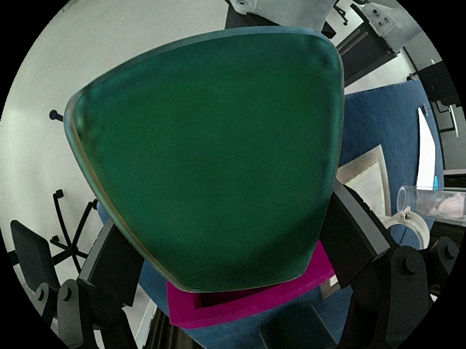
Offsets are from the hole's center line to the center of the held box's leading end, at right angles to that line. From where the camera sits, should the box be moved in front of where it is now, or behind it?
behind
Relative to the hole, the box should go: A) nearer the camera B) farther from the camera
B
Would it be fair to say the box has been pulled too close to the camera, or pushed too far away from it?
pulled
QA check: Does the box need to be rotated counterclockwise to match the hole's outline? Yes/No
Yes
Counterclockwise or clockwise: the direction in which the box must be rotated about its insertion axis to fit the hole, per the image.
counterclockwise
